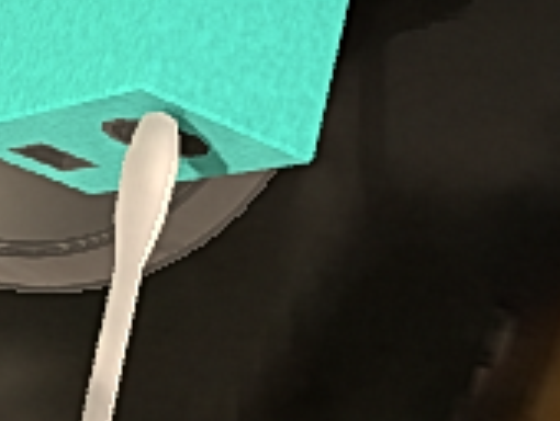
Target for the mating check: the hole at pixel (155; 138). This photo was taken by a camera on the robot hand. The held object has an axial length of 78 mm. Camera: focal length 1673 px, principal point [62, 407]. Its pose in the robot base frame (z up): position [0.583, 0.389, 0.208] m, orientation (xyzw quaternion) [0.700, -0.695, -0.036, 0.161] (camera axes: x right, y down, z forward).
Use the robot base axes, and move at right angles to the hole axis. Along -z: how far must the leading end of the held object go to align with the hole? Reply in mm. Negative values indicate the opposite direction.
+8.6
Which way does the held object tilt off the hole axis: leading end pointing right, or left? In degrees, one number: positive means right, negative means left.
-1
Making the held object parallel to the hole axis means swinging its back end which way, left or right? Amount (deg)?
Left, 1°
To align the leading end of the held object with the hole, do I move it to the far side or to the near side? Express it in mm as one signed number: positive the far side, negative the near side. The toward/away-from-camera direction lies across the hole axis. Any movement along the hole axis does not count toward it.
+9.5
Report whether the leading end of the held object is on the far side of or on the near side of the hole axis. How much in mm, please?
Near side, 9.5 mm
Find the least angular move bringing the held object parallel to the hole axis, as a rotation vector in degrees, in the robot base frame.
[-3, -15, 3]
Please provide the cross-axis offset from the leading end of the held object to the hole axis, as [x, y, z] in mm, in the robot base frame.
[-3.5, -1.5, -8.6]
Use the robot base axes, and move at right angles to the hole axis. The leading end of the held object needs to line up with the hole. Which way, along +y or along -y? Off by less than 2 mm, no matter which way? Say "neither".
neither
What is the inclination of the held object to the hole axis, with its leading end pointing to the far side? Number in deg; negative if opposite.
+16
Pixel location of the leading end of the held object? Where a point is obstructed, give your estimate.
[161, 112]
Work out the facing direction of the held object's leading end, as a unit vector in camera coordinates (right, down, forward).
[0.20, -0.91, 0.37]
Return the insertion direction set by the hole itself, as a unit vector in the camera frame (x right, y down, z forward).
[0.23, -0.97, 0.11]
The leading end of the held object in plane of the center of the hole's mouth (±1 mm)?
Yes
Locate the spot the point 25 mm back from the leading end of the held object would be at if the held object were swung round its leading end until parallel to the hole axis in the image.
[98, 381]
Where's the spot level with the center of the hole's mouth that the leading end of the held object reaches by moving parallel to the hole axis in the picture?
[162, 110]
